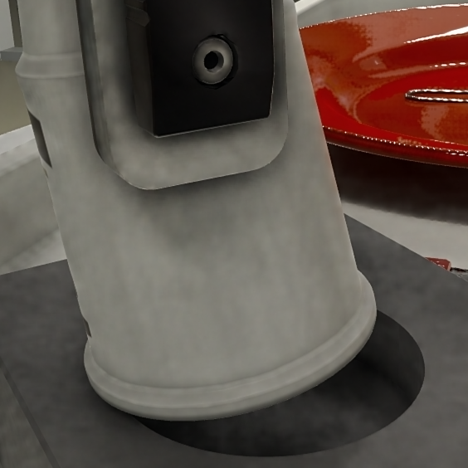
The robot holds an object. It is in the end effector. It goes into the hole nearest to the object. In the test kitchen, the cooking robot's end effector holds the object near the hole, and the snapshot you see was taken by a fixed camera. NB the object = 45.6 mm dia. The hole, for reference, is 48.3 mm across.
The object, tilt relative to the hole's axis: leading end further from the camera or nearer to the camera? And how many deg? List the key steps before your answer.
If it were straight, the object would be seen about 60° from end-on
It's seen about 61° from end-on
Its rear end leans 61 - 60 = 1° further from the camera, so its leading end points nearer to the camera
=> nearer, 1°
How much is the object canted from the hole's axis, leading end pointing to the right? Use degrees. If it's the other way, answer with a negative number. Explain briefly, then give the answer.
Leading end at [230, 331]
20 mm back along its center line: [200, 215]
If it were straight, that would be at [224, 213]
The difference has a component of 23.8 px to the left
At about 6.77 px/mm, that's 23.8 / 6.77 = 3.5 mm
Its rear end leans asin(3.5 / 20) = 10° that way, so its leading end points to the right
=> 10
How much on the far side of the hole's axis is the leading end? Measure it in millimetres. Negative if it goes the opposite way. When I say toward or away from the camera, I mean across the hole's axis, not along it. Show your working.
Leading end at [230, 331], hole at [266, 358]
Gap along the axis ≈ 4.4 mm
Pushed straight in, it lands at [231, 356]
Its miss has a component of 2.8 px further from the camera
Scale that way ≈ 3.39 px/mm
Offset = 2.8 / 3.39 = 0.8 mm
=> 0.8
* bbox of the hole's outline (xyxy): [112, 287, 424, 456]
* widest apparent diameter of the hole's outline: 312 px
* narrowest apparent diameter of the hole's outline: 169 px
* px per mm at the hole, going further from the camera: 3.4
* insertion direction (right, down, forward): [0.05, 0.93, 0.37]
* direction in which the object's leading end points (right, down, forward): [0.22, 0.91, 0.35]
